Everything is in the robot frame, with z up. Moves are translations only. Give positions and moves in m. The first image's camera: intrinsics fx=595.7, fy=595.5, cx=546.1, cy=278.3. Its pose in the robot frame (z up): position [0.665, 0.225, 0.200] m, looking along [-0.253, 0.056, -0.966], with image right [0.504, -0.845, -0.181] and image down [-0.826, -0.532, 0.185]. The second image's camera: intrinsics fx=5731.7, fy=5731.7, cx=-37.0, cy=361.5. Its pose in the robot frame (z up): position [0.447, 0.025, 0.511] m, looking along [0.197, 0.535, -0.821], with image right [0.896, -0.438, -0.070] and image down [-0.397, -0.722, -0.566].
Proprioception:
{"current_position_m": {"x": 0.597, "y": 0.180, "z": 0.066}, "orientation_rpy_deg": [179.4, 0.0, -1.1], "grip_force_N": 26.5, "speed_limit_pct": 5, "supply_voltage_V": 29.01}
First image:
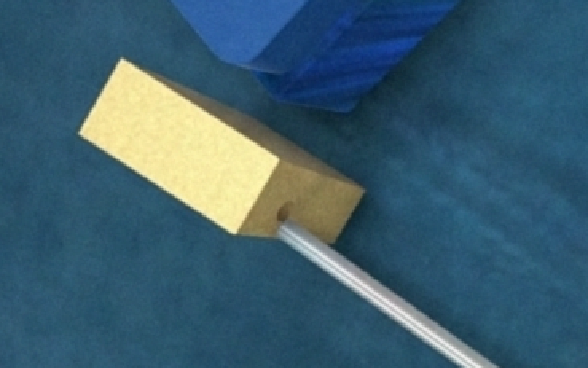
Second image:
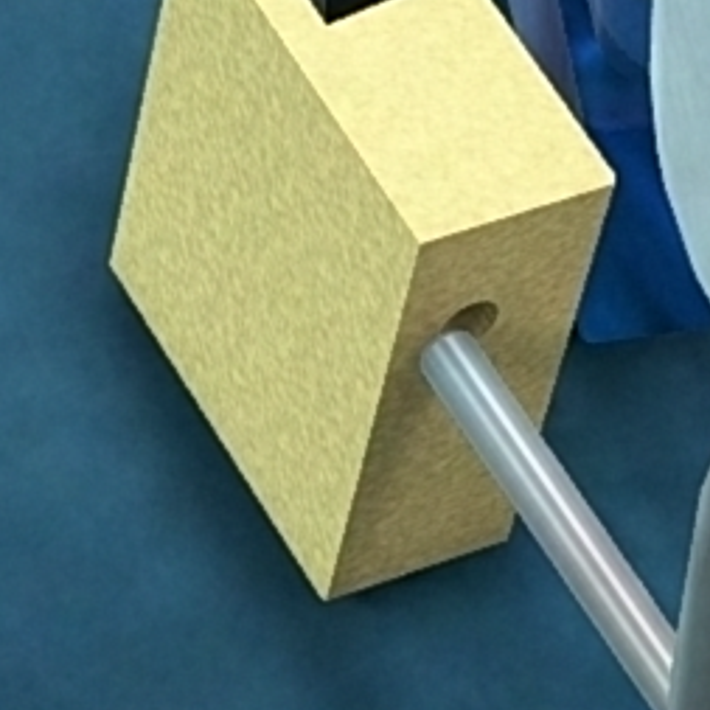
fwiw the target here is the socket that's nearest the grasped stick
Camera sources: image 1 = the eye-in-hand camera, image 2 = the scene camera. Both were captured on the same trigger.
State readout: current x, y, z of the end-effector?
{"x": 0.597, "y": 0.180, "z": 0.066}

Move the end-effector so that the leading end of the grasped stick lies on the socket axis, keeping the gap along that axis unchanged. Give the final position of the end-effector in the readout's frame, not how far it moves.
{"x": 0.601, "y": 0.180, "z": 0.065}
